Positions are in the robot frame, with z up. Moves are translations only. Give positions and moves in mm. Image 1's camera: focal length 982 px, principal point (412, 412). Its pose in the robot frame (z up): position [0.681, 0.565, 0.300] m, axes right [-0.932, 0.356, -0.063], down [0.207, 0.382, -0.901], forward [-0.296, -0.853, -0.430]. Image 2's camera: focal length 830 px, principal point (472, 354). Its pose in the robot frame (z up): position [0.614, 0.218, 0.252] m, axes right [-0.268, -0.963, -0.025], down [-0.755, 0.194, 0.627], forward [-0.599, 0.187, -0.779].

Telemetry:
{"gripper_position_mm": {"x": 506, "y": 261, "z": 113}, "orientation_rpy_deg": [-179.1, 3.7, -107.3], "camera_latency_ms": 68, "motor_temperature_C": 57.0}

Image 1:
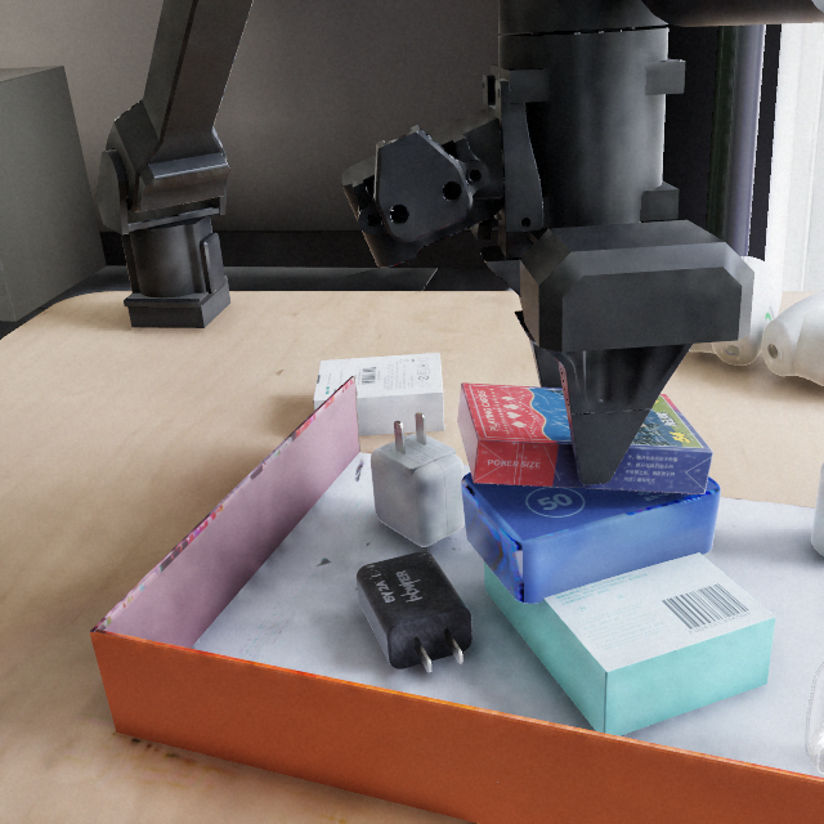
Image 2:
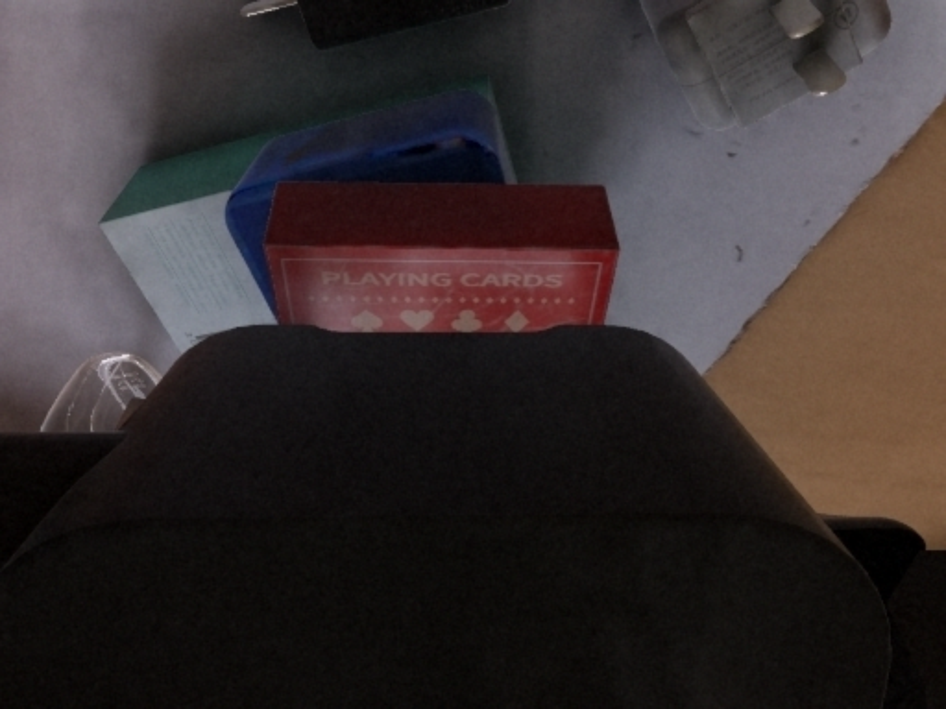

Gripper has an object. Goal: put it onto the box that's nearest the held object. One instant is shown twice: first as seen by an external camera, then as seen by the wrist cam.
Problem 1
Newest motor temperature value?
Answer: 57.0 C
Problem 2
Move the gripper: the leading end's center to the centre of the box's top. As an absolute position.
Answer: {"x": 504, "y": 268, "z": 105}
